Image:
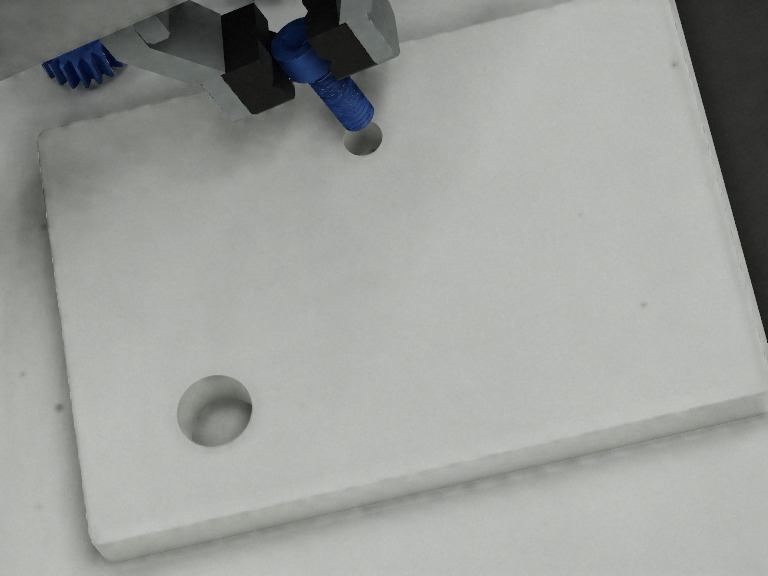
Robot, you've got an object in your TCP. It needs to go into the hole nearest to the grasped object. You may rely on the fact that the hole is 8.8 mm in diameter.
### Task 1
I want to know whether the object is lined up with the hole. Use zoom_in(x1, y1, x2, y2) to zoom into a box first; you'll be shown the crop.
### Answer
zoom_in(230, 20, 420, 210)
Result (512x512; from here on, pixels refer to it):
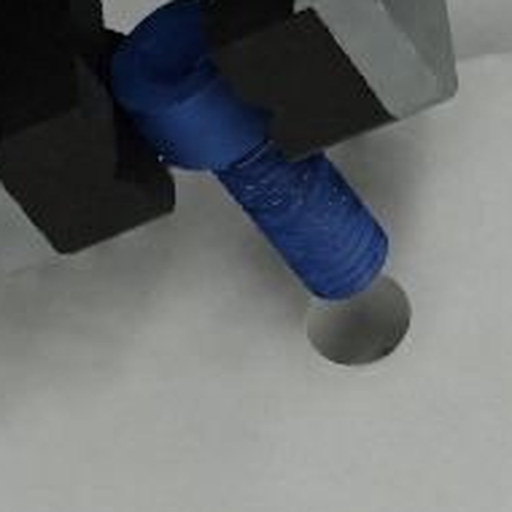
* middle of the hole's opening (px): (357, 317)
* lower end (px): (347, 262)
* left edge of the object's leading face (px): (306, 287)
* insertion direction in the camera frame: [0.17, 0.42, 0.89]
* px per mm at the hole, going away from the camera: 10.2
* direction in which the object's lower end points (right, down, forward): [0.48, 0.55, 0.68]
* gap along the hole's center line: 6.7 mm
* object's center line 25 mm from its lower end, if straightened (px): (293, 114)
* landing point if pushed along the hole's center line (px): (361, 300)
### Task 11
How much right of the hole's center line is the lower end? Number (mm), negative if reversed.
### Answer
0.8
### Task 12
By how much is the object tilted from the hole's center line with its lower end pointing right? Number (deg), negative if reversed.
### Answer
14.6
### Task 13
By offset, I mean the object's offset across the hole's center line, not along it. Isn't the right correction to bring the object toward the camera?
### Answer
Yes
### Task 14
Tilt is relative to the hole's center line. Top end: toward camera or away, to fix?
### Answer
toward
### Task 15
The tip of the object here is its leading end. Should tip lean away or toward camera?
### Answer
away
